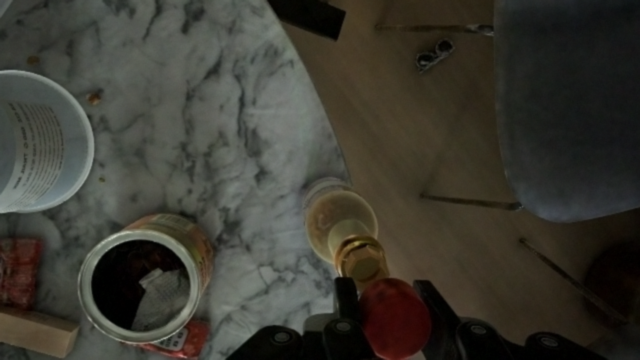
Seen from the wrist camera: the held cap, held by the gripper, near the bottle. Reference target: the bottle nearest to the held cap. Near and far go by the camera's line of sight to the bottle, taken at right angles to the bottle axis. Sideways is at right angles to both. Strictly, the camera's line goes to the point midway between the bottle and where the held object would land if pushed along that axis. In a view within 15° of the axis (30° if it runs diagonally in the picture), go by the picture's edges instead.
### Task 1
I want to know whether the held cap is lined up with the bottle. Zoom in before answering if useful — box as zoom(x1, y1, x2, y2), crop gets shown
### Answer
zoom(310, 230, 440, 360)
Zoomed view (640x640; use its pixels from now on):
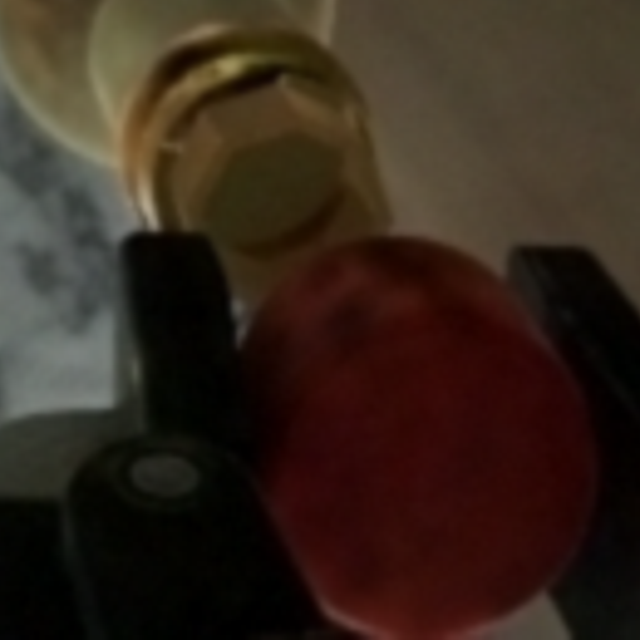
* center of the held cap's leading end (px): (387, 389)
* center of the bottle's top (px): (289, 216)
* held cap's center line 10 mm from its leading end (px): (421, 455)
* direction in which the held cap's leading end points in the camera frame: [-0.07, -0.14, 0.99]
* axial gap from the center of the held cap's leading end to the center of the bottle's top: 32.9 mm
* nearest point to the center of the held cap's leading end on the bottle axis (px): (377, 370)
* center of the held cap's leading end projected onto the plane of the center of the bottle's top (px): (297, 233)
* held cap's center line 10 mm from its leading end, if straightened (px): (422, 452)
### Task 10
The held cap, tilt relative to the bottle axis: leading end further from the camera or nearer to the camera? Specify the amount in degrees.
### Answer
nearer, 1 deg
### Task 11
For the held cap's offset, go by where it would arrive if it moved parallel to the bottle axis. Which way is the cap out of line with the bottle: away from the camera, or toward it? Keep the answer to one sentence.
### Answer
It is out of line away from the camera.
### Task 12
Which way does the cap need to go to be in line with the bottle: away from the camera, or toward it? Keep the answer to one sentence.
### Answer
It needs to go toward the camera.
